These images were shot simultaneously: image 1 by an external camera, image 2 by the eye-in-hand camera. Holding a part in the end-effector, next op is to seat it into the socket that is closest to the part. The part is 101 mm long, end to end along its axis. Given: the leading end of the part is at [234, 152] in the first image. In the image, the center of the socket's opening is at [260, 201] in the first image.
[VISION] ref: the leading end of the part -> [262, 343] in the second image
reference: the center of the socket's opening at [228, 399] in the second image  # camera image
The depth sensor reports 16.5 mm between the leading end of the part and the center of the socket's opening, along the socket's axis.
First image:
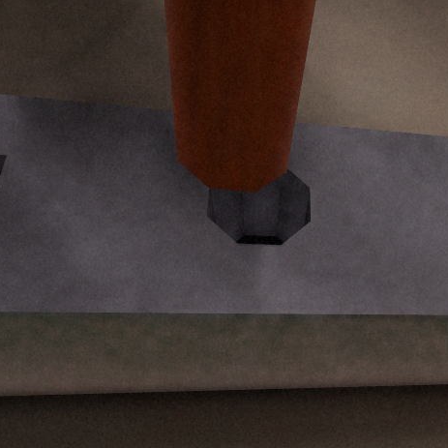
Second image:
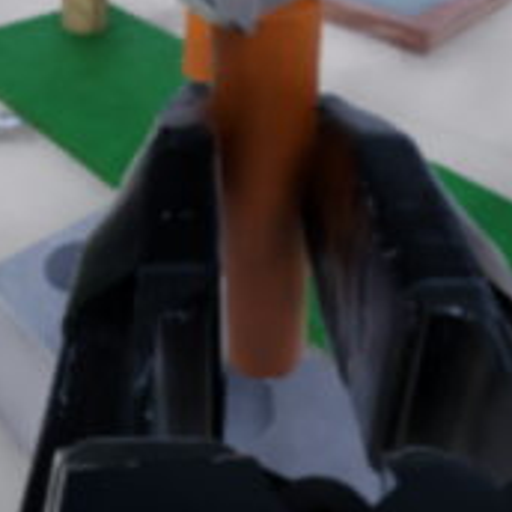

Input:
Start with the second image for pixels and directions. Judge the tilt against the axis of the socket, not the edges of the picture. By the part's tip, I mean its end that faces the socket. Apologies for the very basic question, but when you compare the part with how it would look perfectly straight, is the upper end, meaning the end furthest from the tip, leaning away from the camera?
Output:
No
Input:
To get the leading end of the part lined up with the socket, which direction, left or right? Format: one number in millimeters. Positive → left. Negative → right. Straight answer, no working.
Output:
4.8
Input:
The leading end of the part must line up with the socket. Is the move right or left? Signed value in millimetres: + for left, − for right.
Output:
4.8
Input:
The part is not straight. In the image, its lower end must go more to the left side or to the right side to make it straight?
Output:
left
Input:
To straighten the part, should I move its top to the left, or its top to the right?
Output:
Top to the right
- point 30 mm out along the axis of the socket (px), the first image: [261, 66]
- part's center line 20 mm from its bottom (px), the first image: [240, 26]
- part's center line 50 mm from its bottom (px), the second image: [263, 112]
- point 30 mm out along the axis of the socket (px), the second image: [243, 285]
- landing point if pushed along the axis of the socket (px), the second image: [252, 403]
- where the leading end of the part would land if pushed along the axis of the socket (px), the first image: [238, 214]
